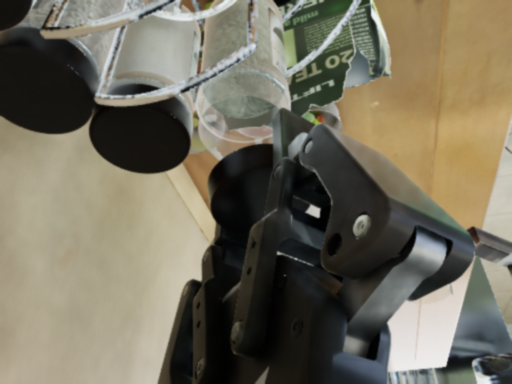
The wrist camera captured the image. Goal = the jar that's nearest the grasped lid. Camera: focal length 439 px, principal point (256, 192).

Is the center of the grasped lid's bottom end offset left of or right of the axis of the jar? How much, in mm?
6 mm right
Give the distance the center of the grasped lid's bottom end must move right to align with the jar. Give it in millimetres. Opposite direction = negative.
-6
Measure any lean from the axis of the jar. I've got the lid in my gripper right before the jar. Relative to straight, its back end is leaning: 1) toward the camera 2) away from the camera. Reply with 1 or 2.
1
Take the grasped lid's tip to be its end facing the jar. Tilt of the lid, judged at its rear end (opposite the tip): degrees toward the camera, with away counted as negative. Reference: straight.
2°
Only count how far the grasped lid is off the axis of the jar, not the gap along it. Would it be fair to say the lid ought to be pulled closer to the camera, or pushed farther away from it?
pulled
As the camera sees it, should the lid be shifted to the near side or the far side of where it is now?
the near side
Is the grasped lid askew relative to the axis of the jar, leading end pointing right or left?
Left
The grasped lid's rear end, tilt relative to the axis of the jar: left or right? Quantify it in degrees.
10° right
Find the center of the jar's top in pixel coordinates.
(243, 110)
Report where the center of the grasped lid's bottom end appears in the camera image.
(258, 181)
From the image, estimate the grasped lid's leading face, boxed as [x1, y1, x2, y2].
[206, 142, 307, 214]
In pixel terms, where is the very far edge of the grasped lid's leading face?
(258, 213)
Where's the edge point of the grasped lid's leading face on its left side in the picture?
(206, 188)
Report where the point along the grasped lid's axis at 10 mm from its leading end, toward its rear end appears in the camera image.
(262, 198)
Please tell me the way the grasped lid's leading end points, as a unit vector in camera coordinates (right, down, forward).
[-0.18, -0.74, 0.65]
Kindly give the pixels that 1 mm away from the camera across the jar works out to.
1.7
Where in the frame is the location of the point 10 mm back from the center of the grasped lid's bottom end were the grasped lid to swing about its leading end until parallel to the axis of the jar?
(258, 199)
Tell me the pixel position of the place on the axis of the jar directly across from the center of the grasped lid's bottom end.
(243, 163)
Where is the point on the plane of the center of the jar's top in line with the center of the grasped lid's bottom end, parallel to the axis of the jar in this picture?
(256, 129)
